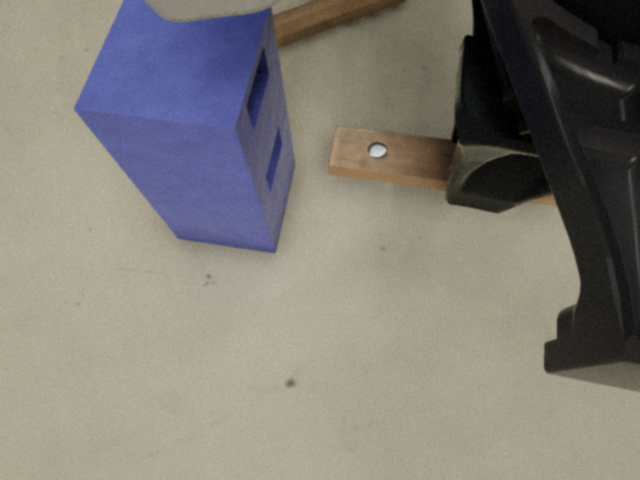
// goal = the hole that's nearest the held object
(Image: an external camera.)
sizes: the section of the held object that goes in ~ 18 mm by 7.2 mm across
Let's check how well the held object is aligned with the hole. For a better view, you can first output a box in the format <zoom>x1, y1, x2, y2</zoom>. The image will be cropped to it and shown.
<zoom>240, 50, 490, 300</zoom>
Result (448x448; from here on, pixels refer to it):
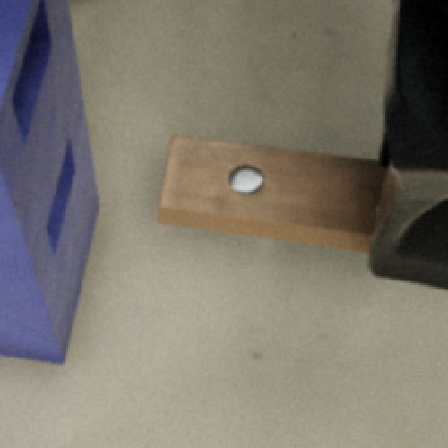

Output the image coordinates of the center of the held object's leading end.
(164, 179)

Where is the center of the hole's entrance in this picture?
(61, 197)

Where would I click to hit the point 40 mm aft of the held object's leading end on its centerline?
(356, 203)

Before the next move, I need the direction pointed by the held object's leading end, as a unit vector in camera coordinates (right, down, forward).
[-0.98, -0.15, 0.10]

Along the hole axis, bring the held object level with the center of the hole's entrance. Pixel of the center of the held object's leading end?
(59, 165)

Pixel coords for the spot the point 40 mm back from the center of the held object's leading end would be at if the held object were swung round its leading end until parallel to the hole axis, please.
(356, 203)

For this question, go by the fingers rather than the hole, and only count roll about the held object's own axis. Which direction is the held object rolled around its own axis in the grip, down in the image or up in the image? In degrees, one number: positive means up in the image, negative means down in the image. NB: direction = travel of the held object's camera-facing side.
-1

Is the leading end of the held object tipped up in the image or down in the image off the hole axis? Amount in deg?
0°

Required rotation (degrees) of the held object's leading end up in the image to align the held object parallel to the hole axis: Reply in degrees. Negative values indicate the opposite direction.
0

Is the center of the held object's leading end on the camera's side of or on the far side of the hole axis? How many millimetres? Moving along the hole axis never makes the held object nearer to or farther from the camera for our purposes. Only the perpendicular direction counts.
Camera's side, 5 mm

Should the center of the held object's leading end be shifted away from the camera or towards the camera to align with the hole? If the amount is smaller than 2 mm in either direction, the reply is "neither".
Away

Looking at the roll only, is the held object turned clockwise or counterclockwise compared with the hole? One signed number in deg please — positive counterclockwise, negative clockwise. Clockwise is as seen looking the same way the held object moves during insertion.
1

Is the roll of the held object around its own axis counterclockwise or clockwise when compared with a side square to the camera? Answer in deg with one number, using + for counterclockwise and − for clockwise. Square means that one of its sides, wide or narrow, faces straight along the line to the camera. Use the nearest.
-32

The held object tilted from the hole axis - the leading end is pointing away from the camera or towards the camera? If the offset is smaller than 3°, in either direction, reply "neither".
neither
